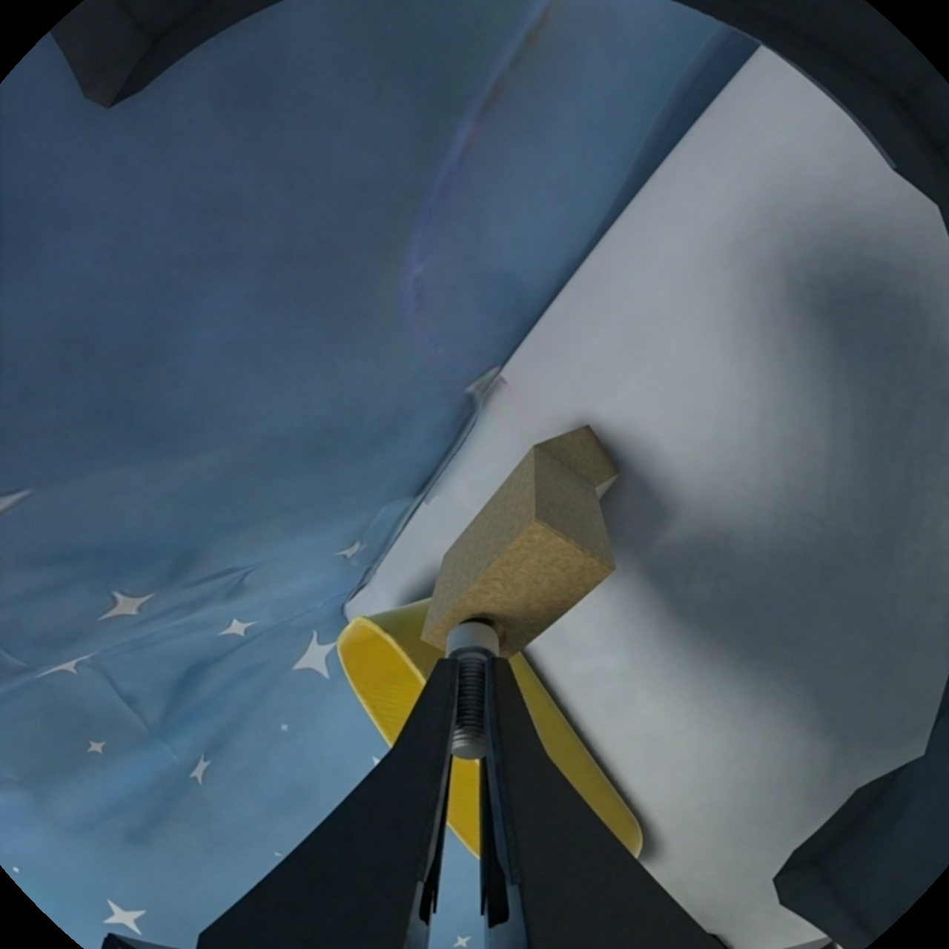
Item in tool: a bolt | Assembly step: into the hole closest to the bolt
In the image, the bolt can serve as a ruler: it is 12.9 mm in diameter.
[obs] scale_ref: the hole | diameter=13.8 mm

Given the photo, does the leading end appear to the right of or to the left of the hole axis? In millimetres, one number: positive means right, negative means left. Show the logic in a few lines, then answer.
Leading end at (472, 637), hole at (481, 634)
Gap along the axis ≈ 3.8 mm
Pushed straight in, it lands at (474, 627)
Its miss has a component of 7.6 px left
Scale that way ≈ 3.8 px/mm
Offset = 7.6 / 3.8 = 2.0 mm
Final answer: -2.0

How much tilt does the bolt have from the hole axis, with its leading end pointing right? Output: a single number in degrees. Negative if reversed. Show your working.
Leading end at (472, 637)
30 mm back along its center line: (469, 741)
If it were straight, that would be at (456, 740)
The difference has a component of 13.3 px right
At about 4.82 px/mm, that's 13.3 / 4.82 = 2.8 mm
Its back end leans asin(2.8 / 30) = 5° that way, so its leading end points left
Final answer: -5

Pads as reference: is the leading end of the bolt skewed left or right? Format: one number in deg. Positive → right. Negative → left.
0

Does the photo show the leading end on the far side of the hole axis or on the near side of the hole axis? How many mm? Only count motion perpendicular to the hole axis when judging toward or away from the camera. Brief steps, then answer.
Leading end at (472, 637), hole at (481, 634)
Gap along the axis ≈ 3.8 mm
Pushed straight in, it lands at (474, 627)
Its miss has a component of 6.8 px to the near side
Scale that way ≈ 2.45 px/mm
Offset = 6.8 / 2.45 = 2.8 mm
Final answer: Near side, 2.8 mm

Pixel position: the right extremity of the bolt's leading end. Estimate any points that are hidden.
(498, 639)

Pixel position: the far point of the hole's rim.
(478, 650)

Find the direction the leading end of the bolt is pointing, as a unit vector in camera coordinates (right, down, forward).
[0.02, -0.46, 0.89]

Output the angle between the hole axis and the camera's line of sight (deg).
49 deg

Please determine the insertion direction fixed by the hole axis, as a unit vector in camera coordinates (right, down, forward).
[0.11, -0.45, 0.88]

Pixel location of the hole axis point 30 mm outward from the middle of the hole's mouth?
(467, 732)

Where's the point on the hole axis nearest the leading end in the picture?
(479, 645)
